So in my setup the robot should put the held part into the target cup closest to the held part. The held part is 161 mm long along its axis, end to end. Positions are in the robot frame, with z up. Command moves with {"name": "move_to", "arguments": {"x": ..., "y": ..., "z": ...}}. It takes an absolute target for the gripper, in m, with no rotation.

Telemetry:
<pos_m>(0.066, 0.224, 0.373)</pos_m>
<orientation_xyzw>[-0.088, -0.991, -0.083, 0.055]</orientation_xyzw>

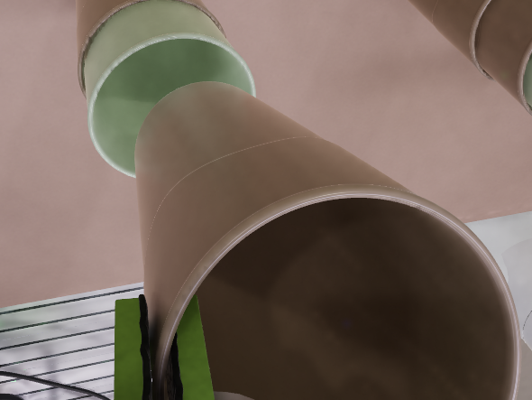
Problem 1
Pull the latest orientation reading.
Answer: [-0.088, -0.991, -0.083, 0.055]
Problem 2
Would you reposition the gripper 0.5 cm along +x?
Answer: {"name": "move_to", "arguments": {"x": 0.071, "y": 0.224, "z": 0.373}}
